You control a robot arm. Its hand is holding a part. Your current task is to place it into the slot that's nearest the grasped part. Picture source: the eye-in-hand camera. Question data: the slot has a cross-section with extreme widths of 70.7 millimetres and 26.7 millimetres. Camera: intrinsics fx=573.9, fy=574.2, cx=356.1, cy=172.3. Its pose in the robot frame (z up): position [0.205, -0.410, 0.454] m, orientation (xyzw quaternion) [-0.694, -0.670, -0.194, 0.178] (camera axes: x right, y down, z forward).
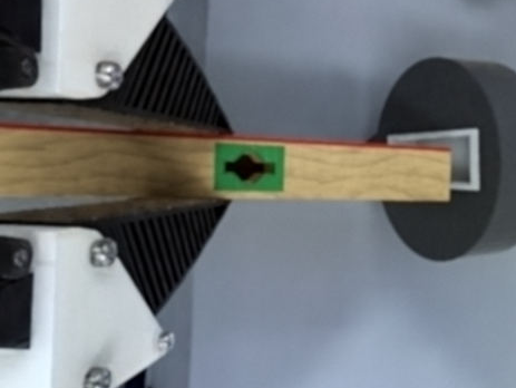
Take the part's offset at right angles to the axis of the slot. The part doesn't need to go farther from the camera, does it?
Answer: Yes, it does.
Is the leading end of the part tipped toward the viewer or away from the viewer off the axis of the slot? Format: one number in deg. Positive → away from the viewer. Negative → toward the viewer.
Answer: -6
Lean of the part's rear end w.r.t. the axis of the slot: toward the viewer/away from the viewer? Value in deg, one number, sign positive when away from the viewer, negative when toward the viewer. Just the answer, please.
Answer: 6
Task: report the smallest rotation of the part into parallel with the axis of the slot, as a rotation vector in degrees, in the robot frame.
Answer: [-6, 0, 4]
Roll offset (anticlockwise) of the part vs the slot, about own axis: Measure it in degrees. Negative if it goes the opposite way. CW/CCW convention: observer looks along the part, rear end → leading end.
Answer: 0
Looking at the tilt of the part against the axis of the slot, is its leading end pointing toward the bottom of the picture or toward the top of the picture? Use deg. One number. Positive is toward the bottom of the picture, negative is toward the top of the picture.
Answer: 4
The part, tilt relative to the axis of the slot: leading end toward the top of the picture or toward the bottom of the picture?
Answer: down
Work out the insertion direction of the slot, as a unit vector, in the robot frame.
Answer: [0.00, 1.00, 0.00]
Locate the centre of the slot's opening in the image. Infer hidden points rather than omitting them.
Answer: (428, 160)
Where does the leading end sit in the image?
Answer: (414, 172)
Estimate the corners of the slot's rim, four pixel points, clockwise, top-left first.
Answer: (393, 139), (469, 133), (470, 185), (394, 181)
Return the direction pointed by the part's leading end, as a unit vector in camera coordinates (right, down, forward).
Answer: [0.91, 0.03, 0.42]
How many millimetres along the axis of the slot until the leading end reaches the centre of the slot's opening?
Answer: 15.6 mm
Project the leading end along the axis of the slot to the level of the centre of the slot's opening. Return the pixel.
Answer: (436, 171)
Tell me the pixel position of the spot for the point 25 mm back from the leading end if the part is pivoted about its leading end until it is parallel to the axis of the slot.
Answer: (375, 174)
